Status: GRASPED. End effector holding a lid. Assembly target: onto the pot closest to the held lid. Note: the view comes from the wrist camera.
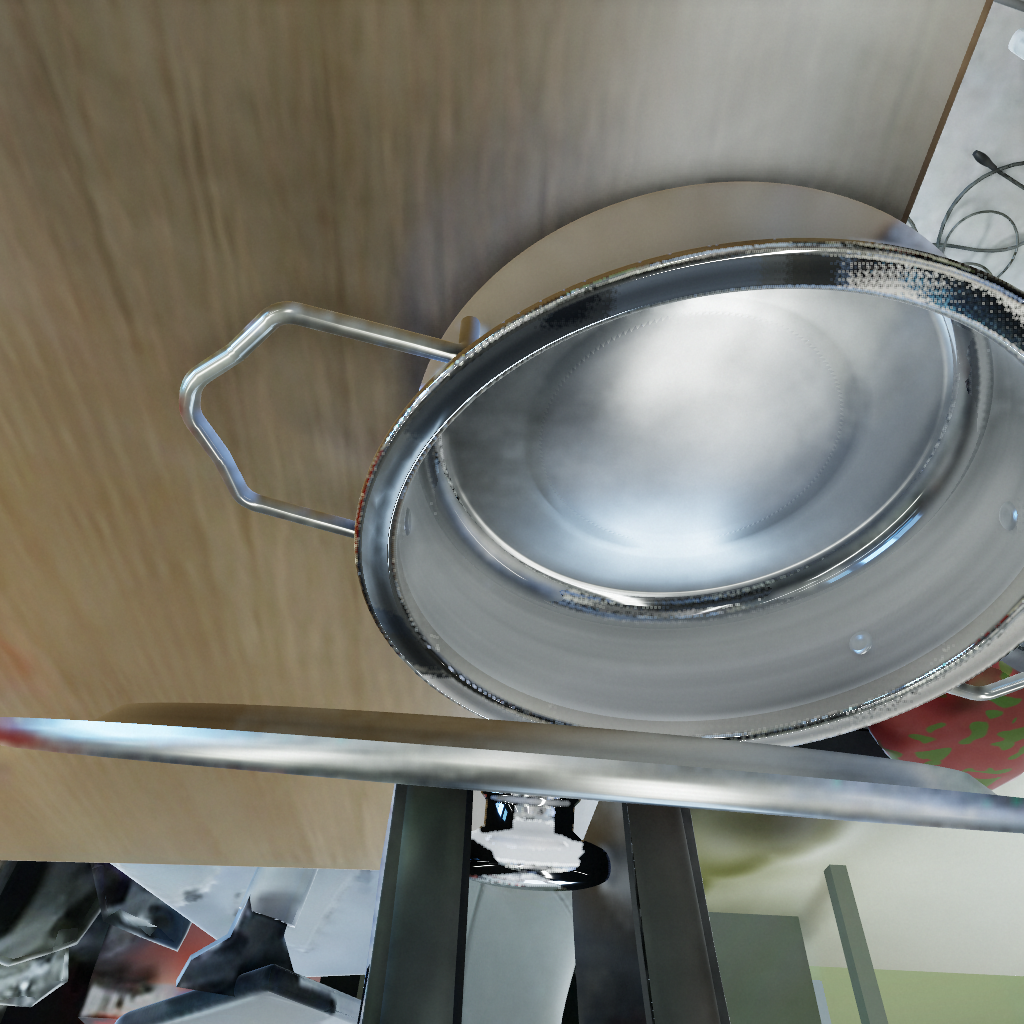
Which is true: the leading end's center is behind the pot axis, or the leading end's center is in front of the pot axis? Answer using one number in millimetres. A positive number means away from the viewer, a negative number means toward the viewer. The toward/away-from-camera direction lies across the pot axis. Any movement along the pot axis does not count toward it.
-12.6

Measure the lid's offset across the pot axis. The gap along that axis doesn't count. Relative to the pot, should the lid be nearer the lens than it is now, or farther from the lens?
Farther

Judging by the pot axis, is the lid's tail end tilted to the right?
No

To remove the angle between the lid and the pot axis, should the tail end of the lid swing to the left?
No

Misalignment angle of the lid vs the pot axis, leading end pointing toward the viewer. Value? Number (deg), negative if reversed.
+26

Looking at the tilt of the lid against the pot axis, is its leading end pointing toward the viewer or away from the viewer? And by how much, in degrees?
Toward, 26 deg

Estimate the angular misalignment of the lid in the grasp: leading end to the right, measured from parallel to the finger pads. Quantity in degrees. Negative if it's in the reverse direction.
-2

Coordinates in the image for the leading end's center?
(533, 747)

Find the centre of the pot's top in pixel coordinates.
(717, 583)

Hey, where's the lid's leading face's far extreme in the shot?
(589, 762)

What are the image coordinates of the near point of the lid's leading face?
(386, 709)

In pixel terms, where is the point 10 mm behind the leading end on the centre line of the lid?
(526, 849)

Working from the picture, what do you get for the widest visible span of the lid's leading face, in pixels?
903 px

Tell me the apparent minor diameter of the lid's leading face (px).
38 px

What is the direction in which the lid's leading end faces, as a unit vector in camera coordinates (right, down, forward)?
[0.08, -0.95, 0.31]

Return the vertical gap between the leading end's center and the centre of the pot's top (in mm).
29.8 mm

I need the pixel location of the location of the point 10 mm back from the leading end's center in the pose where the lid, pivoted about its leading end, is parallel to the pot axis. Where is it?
(534, 842)

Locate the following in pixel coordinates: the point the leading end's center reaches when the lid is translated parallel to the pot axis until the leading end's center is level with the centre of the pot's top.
(533, 540)

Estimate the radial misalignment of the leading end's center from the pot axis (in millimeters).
26.9 mm
